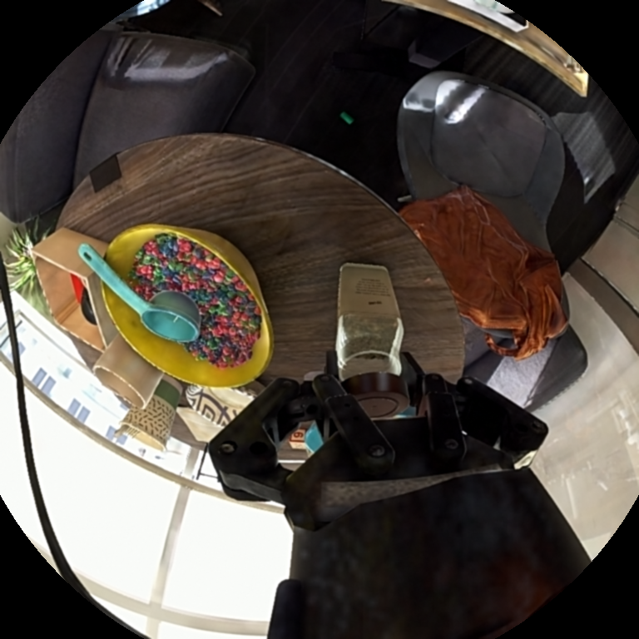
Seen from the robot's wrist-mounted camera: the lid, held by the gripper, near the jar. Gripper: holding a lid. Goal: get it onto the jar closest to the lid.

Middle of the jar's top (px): x=369, y=372
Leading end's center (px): x=371, y=390
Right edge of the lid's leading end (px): x=406, y=386
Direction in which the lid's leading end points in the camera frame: [0.04, -0.71, 0.70]
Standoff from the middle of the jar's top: 6.5 mm
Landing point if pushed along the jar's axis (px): x=370, y=382
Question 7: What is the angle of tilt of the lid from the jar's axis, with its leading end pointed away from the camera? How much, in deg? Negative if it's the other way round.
-6
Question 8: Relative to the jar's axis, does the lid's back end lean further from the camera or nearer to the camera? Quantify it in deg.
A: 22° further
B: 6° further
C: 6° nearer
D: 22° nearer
B
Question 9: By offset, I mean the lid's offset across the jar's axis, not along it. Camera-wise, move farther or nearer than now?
Nearer
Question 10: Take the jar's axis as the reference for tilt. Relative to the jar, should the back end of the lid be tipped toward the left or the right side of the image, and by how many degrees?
Toward the left side, 2 degrees
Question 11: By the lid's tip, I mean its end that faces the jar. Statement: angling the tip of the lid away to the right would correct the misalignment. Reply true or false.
true
